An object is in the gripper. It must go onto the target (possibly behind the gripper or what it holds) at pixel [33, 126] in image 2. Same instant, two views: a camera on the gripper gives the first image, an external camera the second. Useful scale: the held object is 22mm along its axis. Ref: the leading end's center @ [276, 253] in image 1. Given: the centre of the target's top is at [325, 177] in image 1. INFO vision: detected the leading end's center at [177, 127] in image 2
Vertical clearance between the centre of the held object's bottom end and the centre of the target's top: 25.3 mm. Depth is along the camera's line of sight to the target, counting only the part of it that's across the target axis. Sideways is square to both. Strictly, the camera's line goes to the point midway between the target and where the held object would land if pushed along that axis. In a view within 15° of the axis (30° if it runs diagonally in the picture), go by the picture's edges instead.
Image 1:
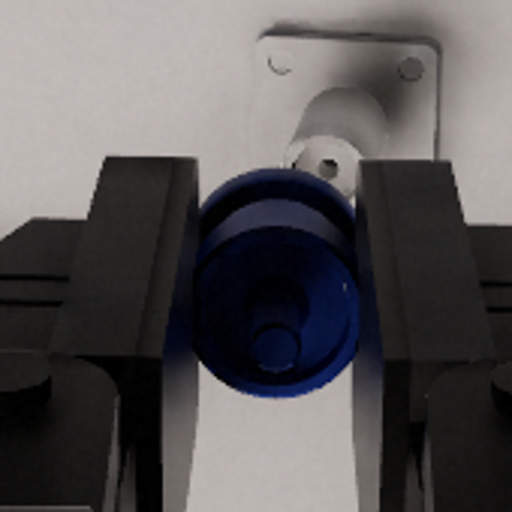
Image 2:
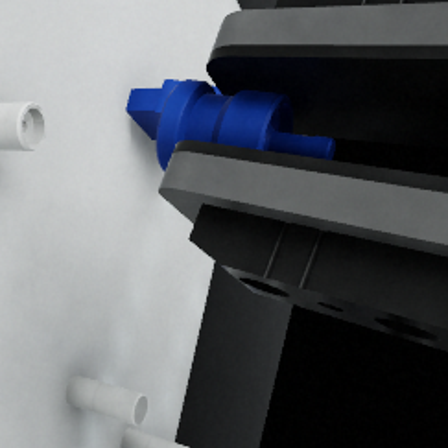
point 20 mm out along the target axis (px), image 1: [294, 254]
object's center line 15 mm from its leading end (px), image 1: [276, 316]
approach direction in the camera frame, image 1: [0.12, -0.31, 0.94]
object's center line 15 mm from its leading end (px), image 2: [279, 144]
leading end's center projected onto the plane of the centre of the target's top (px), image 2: [40, 128]
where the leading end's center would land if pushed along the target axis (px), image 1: [317, 155]
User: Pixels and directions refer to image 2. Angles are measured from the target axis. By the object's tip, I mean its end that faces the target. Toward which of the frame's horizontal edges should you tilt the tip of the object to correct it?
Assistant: Toward the bottom edge
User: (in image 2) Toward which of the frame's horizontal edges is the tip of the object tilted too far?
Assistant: Toward the top edge
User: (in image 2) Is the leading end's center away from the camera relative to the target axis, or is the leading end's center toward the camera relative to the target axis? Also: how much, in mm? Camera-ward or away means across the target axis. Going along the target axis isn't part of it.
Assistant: away, 2.1 mm
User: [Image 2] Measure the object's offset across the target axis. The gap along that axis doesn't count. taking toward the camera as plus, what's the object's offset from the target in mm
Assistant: -2.1 mm
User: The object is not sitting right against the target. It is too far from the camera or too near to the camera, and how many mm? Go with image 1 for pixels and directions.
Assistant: Too near to the camera, by 1.6 mm.
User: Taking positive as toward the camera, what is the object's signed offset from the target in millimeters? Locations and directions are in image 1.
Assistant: +1.6 mm
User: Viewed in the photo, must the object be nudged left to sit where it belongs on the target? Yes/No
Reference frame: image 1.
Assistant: No
